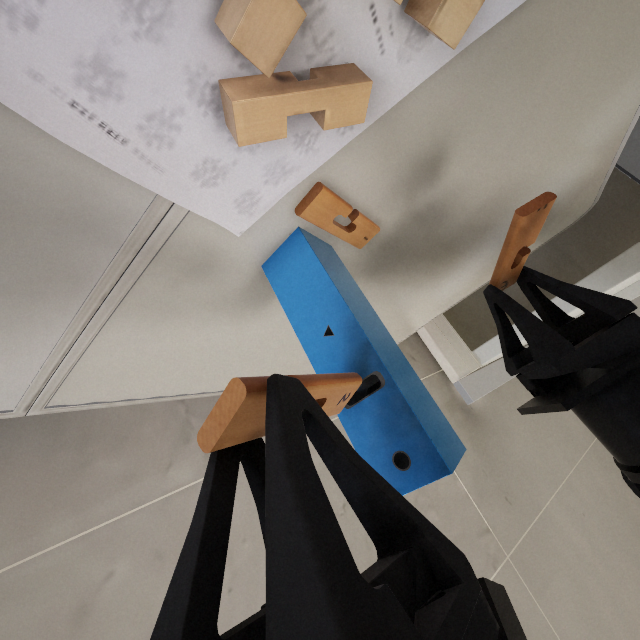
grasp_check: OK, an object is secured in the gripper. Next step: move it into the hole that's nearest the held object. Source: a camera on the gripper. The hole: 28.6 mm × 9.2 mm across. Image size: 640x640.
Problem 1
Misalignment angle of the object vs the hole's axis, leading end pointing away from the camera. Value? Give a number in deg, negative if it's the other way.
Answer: 4

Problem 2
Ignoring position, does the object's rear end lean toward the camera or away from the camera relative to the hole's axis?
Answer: toward

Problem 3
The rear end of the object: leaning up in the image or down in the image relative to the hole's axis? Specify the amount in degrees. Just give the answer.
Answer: 1° up

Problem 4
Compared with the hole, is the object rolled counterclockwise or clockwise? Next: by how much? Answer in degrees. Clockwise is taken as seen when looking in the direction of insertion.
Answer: 19° counterclockwise

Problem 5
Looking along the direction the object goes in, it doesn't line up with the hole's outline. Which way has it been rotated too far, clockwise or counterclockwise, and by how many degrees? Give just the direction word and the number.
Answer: counterclockwise 19

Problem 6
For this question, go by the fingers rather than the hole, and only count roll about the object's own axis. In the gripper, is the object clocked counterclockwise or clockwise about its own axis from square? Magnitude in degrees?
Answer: 21° counterclockwise

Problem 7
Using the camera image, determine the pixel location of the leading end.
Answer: (345, 393)

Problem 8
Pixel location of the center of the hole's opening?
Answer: (361, 390)

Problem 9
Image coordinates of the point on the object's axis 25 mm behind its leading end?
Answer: (324, 397)

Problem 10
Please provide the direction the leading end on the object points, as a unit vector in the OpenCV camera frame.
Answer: [0.50, 0.13, 0.85]

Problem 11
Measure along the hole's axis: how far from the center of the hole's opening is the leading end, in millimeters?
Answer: 21.7 mm

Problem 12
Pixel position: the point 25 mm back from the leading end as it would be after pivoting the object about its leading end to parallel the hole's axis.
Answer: (321, 398)

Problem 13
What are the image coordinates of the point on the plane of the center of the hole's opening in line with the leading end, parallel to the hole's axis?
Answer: (361, 390)
